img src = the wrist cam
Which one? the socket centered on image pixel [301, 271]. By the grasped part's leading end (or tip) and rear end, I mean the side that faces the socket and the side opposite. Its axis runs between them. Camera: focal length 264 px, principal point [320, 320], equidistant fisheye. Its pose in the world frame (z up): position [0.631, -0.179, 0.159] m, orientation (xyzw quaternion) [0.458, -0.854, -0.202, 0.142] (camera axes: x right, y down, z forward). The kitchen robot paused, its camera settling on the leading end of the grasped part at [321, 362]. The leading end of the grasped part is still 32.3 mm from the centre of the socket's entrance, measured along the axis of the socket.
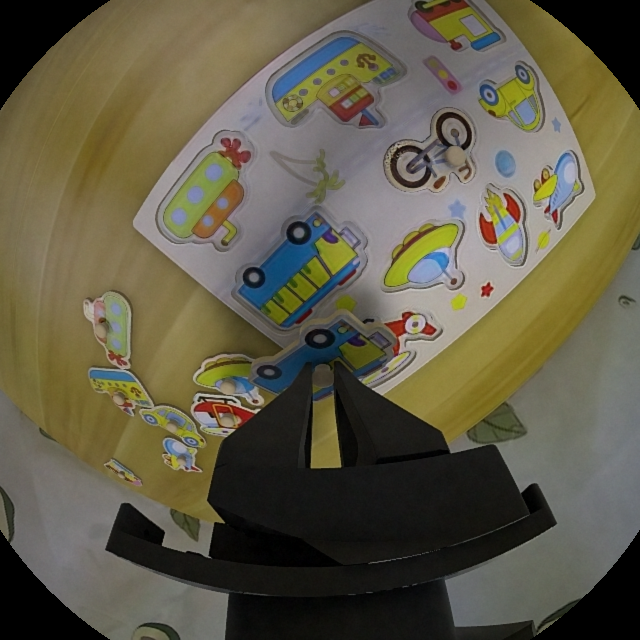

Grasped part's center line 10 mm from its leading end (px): [322, 377]
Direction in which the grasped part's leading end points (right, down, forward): [-0.04, -0.69, 0.73]
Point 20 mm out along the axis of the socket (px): [300, 284]
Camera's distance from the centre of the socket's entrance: 14.9 cm
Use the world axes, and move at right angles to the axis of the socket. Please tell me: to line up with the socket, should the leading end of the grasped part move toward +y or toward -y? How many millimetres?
-y, 13.0 mm
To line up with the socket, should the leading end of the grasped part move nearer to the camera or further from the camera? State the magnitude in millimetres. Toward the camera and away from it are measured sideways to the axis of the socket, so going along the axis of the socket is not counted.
Nearer, 38.9 mm
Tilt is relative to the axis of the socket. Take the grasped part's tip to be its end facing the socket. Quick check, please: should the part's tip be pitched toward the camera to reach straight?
No
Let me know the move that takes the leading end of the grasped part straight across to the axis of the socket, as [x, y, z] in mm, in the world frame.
[37.5, -13.0, 0.0]
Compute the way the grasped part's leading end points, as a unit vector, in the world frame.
[0.21, -0.15, -0.97]
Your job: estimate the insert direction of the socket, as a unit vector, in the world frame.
[0.00, 0.00, -1.00]
